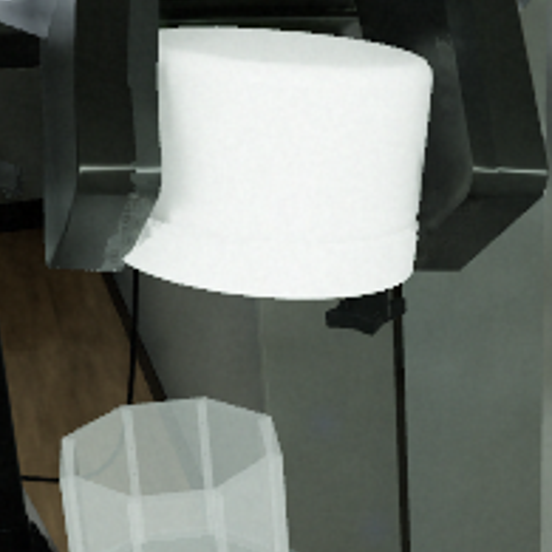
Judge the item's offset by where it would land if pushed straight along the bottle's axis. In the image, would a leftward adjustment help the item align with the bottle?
Yes
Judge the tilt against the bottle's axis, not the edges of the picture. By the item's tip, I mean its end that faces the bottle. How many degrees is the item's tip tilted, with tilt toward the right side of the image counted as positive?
-9°
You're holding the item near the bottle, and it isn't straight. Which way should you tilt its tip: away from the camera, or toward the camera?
away
